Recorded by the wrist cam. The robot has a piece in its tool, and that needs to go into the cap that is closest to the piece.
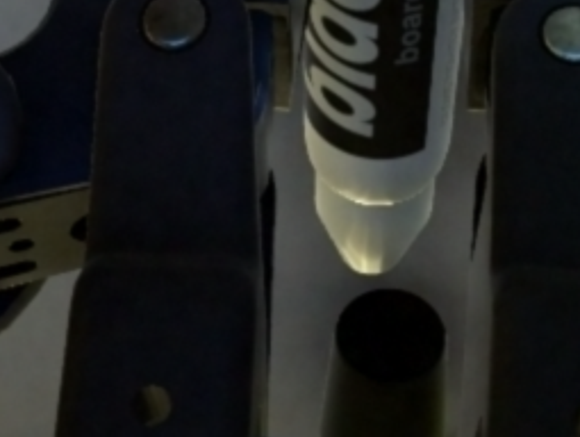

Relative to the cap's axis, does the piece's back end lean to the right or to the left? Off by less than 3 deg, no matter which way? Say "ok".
ok
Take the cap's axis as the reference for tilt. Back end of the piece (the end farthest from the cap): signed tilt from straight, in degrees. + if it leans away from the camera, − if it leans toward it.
-2°
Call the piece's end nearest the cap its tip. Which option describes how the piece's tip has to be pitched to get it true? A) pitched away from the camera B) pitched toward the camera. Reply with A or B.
B
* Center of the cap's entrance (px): (390, 335)
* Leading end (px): (371, 246)
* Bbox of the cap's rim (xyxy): [336, 289, 444, 383]
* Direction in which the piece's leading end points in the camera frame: [-0.02, 0.76, 0.65]
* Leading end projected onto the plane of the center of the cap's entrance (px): (365, 336)
